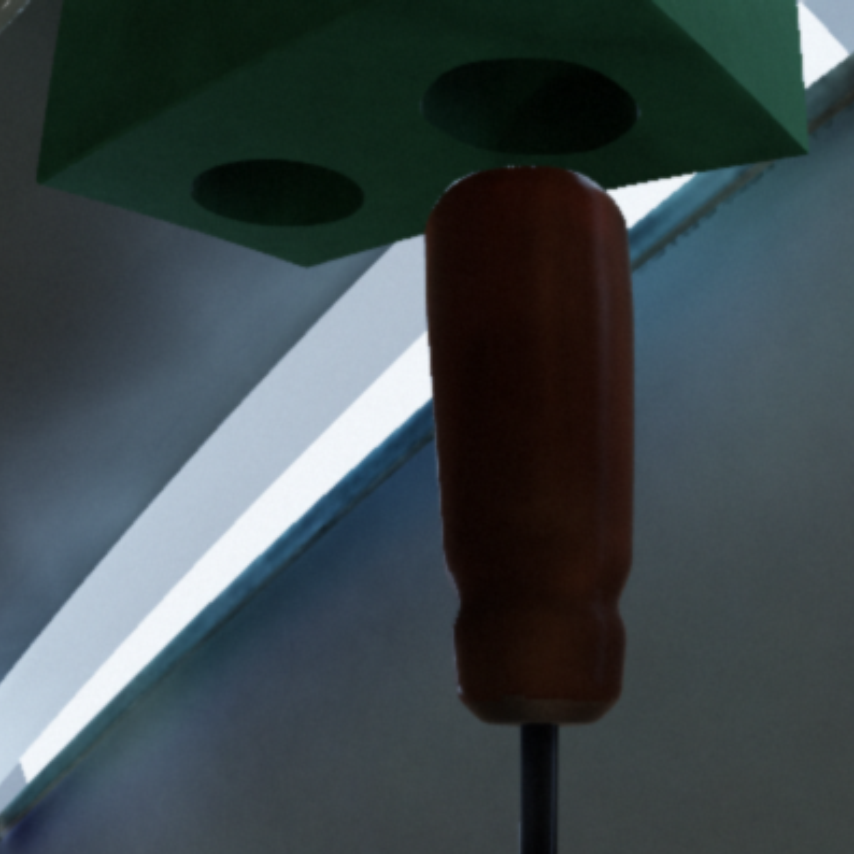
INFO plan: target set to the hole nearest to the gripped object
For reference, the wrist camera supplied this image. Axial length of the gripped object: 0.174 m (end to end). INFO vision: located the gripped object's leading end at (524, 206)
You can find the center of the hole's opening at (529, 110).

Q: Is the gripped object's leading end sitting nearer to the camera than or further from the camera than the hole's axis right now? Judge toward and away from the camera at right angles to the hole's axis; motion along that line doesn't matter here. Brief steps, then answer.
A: Leading end at (524, 206), hole at (529, 110)
Gap along the axis ≈ 21.9 mm
Pushed straight in, it lands at (526, 95)
Its miss has a component of 14.2 px nearer to the camera
Scale that way ≈ 2.64 px/mm
Offset = 14.2 / 2.64 = 5.4 mm
Answer: Nearer
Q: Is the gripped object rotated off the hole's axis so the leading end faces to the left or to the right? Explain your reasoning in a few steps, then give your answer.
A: Leading end at (524, 206)
50 mm back along its center line: (536, 489)
If it were straight, that would be at (513, 494)
The difference has a component of 22.0 px to the right
At about 6.4 px/mm, that's 22.0 / 6.4 = 3.4 mm
Its tail end leans asin(3.4 / 50) = 4° that way, so its leading end points to the left
Answer: Left
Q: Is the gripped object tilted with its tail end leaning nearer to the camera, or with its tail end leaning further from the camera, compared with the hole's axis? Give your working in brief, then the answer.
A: If it were straight, the gripped object would be seen about 66° from end-on
It's seen about 61° from end-on
Its tail end leans 66 - 61 = 5° nearer to the camera, so its leading end points further from the camera
Answer: Nearer
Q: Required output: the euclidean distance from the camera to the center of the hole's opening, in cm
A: 20.9 cm
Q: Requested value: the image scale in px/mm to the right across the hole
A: 5.8
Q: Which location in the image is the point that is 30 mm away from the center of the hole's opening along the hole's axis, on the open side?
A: (526, 261)
